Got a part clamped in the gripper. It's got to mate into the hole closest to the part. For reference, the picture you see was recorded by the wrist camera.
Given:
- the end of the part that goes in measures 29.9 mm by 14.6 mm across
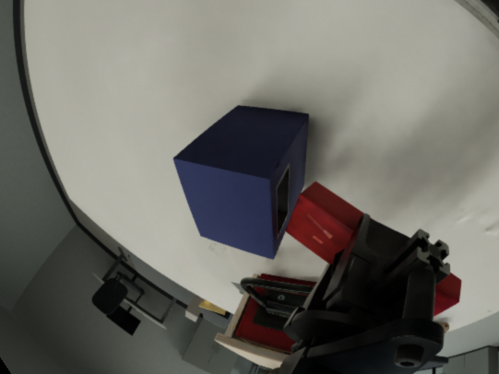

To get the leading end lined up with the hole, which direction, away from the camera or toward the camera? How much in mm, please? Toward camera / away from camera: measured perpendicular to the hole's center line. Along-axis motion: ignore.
Unclear from this view: probably between 9.0 mm toward and 1.0 mm away. A closer look or another angle would help.

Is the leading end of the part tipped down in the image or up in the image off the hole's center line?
up

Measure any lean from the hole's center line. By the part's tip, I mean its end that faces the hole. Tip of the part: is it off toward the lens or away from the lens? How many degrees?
Away from the lens, 4°
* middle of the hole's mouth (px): (283, 202)
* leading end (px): (298, 206)
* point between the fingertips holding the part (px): (366, 248)
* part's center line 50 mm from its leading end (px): (379, 264)
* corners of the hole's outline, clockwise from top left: (288, 166), (287, 212), (278, 235), (276, 189)
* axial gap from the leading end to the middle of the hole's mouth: 7.7 mm
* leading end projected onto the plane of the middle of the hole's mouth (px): (284, 203)
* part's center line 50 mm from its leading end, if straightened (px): (394, 226)
